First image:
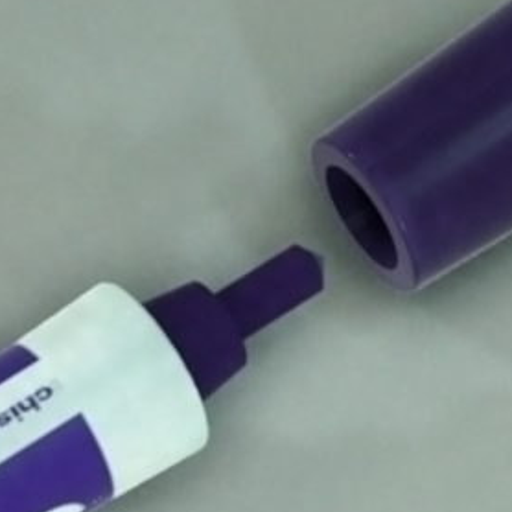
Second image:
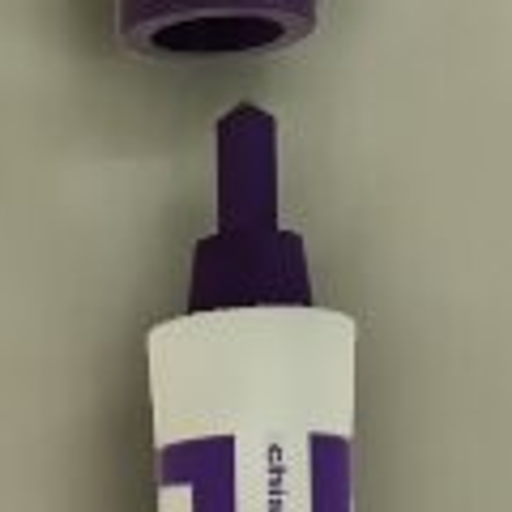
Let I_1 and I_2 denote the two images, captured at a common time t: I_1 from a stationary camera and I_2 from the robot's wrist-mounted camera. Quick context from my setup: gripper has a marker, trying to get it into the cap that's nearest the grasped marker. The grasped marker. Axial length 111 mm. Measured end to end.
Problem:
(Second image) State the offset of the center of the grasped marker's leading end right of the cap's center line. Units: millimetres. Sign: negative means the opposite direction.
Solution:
2
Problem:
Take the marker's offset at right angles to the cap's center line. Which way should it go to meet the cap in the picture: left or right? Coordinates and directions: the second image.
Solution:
Left
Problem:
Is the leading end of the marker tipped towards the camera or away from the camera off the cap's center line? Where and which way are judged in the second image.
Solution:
Away
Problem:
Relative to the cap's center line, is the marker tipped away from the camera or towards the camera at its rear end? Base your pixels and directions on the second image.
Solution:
Towards
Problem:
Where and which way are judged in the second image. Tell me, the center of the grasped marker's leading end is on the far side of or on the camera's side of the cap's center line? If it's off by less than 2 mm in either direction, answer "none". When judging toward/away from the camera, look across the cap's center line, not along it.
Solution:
none
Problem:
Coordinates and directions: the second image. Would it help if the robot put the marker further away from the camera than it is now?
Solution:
Yes
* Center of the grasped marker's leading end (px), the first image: x=324, y=256
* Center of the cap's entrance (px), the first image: x=361, y=217
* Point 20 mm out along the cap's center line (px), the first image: x=184, y=334
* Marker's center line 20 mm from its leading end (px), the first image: x=145, y=370
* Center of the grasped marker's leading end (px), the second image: x=244, y=98
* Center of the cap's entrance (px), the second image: x=217, y=34
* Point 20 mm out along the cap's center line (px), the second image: x=218, y=277
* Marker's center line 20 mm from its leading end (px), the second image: x=250, y=339
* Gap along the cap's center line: 6 mm
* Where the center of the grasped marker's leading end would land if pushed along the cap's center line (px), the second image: x=244, y=28
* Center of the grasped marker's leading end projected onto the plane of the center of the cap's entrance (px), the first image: x=374, y=223
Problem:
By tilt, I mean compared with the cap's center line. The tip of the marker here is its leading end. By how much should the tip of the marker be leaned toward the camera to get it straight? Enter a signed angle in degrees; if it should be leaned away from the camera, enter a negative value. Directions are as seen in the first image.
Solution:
4.0°
